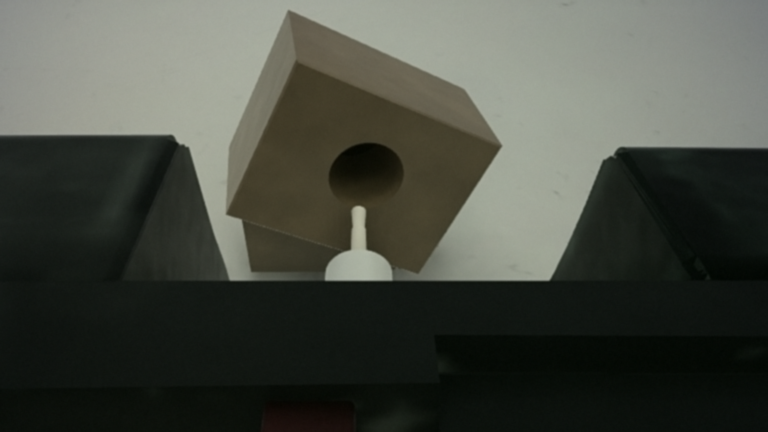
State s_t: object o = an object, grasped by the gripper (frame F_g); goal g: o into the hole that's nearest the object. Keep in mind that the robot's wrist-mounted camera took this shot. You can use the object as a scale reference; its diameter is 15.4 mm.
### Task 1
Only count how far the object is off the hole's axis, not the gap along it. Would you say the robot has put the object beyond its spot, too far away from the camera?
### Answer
Yes

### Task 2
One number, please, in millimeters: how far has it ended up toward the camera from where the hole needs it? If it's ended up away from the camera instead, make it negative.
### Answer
-7.7 mm

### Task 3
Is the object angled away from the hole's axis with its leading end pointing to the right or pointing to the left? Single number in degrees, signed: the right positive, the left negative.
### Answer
8

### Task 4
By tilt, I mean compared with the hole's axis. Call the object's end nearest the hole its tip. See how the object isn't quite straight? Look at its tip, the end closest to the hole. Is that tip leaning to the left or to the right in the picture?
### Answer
Right

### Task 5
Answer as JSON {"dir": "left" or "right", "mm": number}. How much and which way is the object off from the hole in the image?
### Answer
{"dir": "left", "mm": 4.2}

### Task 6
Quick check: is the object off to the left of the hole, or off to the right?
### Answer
It's off to the left.

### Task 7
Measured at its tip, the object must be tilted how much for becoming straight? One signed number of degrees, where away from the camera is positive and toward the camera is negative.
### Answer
+2°

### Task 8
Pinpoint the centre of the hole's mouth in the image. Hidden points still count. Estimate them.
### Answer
[366, 176]

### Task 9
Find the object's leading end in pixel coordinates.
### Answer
[358, 209]

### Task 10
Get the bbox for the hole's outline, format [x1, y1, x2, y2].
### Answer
[328, 142, 403, 208]

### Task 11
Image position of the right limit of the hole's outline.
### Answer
[403, 166]

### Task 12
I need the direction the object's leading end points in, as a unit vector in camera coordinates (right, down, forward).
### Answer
[-0.03, -0.62, 0.78]

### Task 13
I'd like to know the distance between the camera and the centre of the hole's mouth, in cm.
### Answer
17.0 cm

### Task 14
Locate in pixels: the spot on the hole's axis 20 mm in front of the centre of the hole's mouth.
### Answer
[379, 220]

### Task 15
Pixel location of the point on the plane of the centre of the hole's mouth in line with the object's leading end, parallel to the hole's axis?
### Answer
[357, 204]
